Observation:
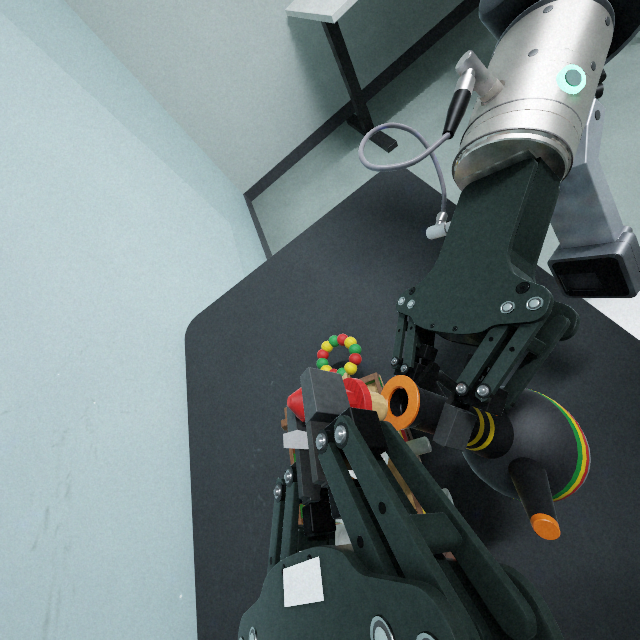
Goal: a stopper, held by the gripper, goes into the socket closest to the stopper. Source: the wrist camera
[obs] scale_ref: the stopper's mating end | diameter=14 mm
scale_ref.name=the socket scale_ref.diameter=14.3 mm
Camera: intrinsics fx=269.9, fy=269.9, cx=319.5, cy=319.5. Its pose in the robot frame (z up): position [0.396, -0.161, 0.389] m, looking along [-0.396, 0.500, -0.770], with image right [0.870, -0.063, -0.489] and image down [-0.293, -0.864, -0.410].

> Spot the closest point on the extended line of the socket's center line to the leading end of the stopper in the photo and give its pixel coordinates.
(373, 394)
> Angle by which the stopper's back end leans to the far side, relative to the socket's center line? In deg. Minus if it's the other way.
-5
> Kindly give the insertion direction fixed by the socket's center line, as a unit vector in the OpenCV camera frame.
[0.86, 0.35, 0.37]
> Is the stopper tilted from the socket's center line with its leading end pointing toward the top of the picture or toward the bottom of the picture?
up
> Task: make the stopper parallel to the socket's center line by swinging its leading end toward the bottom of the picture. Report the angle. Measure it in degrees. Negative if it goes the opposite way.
+9
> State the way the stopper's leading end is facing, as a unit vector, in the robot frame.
[0.49, 0.00, -0.87]
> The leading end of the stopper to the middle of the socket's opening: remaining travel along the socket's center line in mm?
15.0 mm
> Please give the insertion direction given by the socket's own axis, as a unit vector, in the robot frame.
[0.50, -0.18, -0.85]
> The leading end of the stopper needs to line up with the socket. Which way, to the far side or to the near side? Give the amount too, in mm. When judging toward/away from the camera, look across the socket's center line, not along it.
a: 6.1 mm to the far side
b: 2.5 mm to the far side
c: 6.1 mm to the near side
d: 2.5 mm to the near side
a
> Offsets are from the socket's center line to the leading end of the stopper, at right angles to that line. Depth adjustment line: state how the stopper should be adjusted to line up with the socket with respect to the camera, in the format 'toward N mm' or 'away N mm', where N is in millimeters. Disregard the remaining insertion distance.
away 6.1 mm
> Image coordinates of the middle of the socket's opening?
(396, 401)
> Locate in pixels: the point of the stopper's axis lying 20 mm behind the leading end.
(343, 405)
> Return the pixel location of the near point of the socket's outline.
(407, 404)
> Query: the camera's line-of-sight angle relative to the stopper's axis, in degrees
47
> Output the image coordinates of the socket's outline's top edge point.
(399, 387)
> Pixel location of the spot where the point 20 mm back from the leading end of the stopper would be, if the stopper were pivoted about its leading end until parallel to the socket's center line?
(342, 397)
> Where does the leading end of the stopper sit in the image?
(378, 408)
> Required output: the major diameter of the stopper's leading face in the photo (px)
30
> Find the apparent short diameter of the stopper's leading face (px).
20
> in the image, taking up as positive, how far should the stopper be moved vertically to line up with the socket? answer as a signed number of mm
+5.6 mm
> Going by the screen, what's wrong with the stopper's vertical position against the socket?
It's low
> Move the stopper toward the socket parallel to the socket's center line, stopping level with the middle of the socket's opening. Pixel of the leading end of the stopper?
(402, 415)
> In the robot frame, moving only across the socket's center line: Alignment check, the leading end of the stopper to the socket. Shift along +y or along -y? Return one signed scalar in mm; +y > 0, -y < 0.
+7.5
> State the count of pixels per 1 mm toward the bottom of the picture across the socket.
2.0
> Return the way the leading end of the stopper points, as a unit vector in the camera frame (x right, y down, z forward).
[0.85, 0.21, 0.48]
